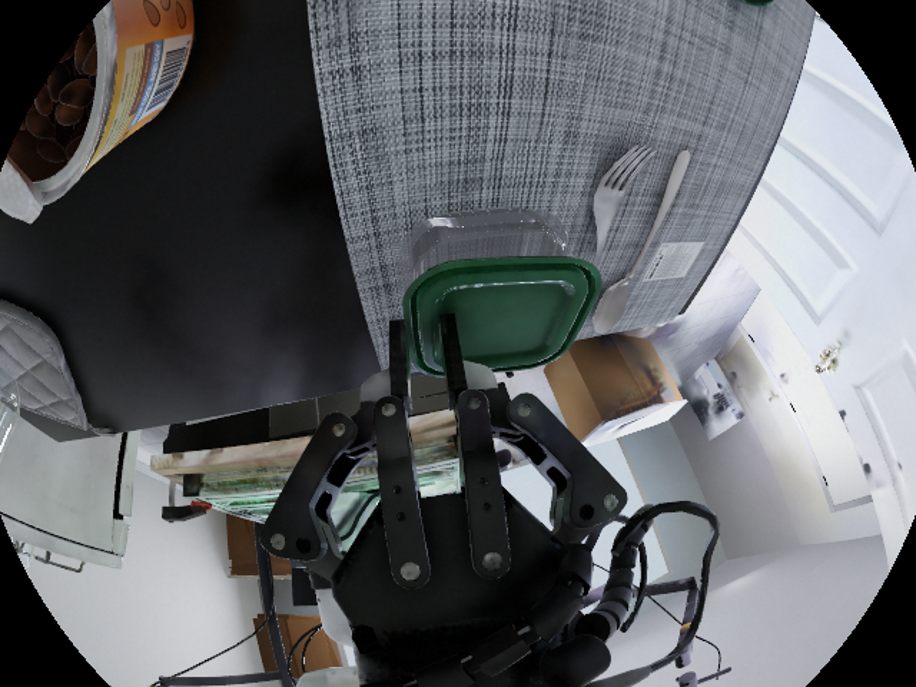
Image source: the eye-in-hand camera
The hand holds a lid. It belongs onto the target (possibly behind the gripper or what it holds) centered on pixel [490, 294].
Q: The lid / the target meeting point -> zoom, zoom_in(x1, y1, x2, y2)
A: zoom_in(290, 110, 640, 460)
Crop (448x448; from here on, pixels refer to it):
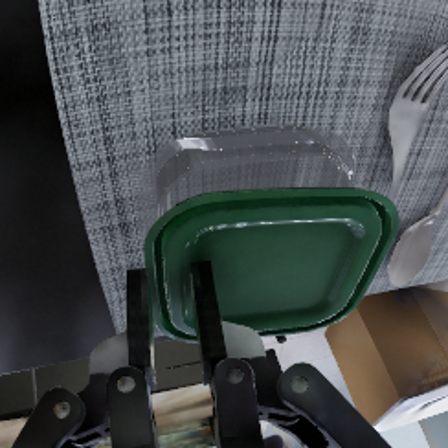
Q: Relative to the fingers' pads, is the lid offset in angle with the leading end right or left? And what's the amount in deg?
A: Can't tell exactly from this view: probably between 26 deg left and 5 deg right. A closer look or another angle would help.
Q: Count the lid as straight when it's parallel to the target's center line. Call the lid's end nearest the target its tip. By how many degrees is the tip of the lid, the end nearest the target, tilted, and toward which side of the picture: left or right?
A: 7° to the right
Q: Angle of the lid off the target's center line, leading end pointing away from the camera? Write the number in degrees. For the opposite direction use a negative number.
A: 0
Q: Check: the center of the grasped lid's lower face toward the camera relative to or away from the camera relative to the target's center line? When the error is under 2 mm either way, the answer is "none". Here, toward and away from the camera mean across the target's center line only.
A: Toward
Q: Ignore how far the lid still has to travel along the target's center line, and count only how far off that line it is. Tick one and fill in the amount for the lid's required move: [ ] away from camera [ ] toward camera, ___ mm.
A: Away from camera, 6.9 mm
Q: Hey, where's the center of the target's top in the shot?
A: (256, 237)
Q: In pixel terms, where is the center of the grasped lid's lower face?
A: (267, 270)
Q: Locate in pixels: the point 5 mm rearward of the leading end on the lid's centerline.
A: (270, 280)
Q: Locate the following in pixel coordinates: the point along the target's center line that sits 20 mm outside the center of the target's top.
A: (271, 272)
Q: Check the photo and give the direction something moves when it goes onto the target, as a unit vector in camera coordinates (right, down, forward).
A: [-0.25, -0.79, 0.57]
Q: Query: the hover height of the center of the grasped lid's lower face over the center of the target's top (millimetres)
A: 23.3 mm
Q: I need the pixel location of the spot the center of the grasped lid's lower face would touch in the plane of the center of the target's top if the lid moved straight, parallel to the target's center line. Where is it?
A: (249, 228)
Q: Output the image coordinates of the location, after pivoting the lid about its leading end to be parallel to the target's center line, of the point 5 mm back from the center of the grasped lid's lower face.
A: (271, 280)
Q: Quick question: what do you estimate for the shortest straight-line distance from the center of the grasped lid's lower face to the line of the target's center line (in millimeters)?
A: 7.0 mm
